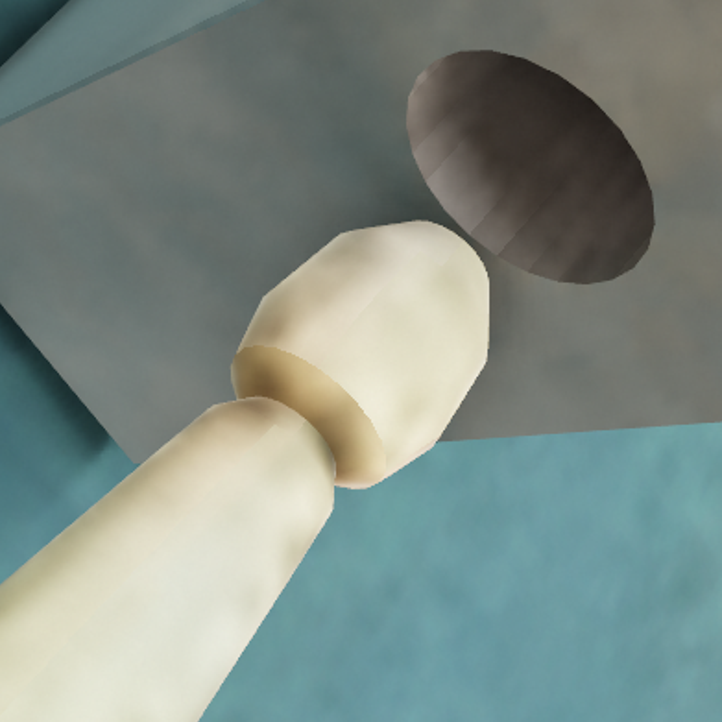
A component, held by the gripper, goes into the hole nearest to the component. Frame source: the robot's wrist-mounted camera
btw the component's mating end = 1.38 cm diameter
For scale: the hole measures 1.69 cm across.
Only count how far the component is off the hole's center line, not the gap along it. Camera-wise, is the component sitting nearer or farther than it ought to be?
farther

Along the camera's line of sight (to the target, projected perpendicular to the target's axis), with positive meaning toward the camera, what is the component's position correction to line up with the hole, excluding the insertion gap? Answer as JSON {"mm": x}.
{"mm": 8.7}

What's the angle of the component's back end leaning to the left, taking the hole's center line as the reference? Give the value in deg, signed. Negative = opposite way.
0.0

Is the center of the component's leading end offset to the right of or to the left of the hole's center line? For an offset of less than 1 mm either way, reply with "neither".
neither
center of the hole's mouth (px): [525, 172]
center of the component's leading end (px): [457, 247]
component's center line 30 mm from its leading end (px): [164, 581]
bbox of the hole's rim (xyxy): [406, 50, 654, 284]
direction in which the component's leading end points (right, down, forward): [0.63, -0.72, 0.30]
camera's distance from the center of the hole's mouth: 11.3 cm
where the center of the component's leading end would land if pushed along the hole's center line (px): [467, 235]
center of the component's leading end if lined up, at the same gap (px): [515, 184]
